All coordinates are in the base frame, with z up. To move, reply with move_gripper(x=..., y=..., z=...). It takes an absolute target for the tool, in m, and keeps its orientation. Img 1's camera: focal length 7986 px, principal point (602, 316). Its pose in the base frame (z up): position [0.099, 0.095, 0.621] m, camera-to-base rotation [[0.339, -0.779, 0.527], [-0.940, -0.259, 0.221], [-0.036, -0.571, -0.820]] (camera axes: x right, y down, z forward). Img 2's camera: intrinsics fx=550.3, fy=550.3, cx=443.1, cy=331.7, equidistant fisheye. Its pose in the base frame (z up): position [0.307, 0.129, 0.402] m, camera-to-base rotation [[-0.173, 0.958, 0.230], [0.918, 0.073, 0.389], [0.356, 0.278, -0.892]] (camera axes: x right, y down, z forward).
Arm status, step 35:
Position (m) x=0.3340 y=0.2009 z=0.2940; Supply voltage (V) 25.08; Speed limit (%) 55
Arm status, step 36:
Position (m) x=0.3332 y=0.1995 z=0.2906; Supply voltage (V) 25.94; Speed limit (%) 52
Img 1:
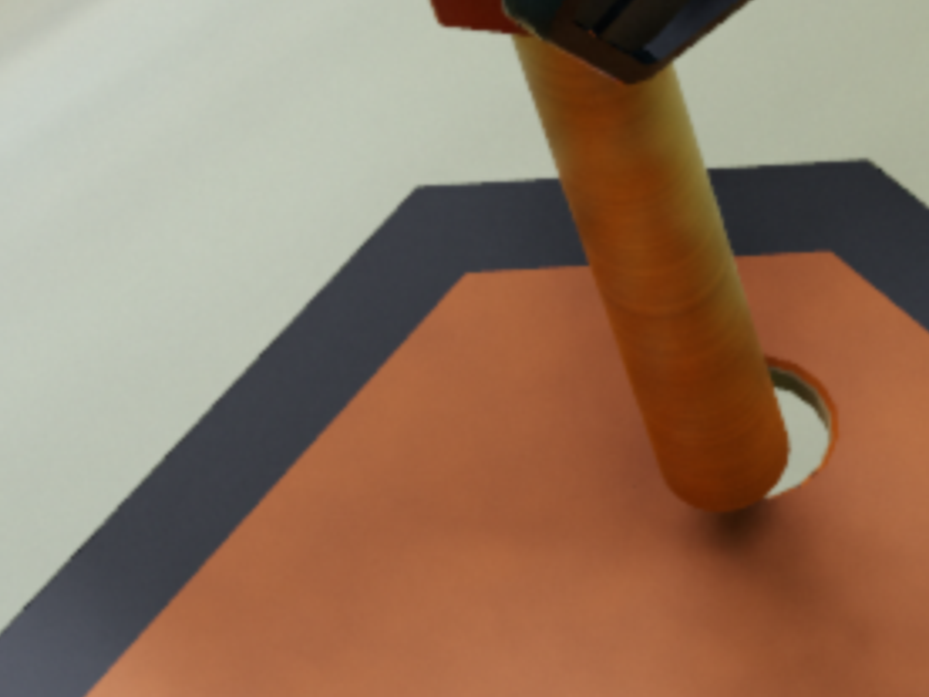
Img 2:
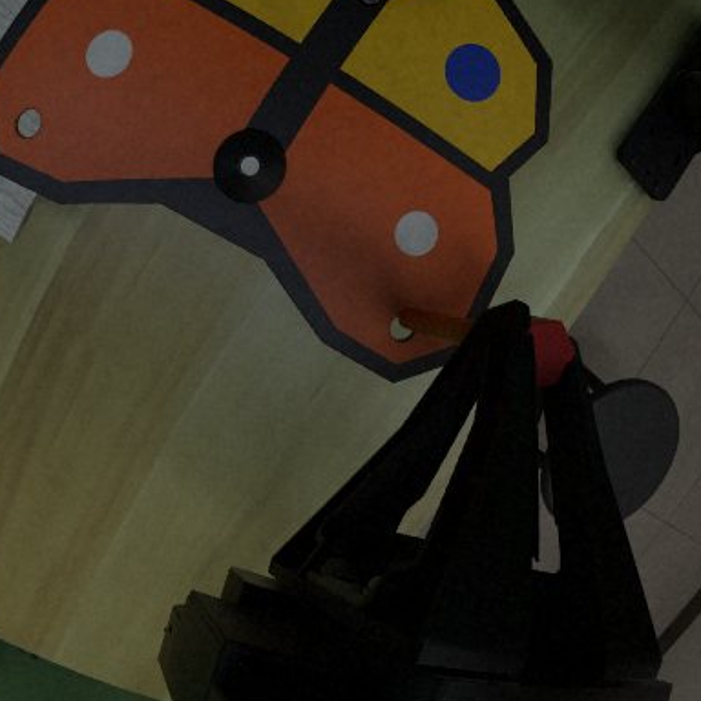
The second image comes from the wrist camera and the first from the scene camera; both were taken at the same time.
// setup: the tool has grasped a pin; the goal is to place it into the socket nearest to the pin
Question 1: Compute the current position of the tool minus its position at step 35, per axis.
x=-0.0008 y=-0.0014 z=-0.0034
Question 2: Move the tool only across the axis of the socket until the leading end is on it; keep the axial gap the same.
move_gripper(x=0.3384, y=0.1998, z=0.2906)
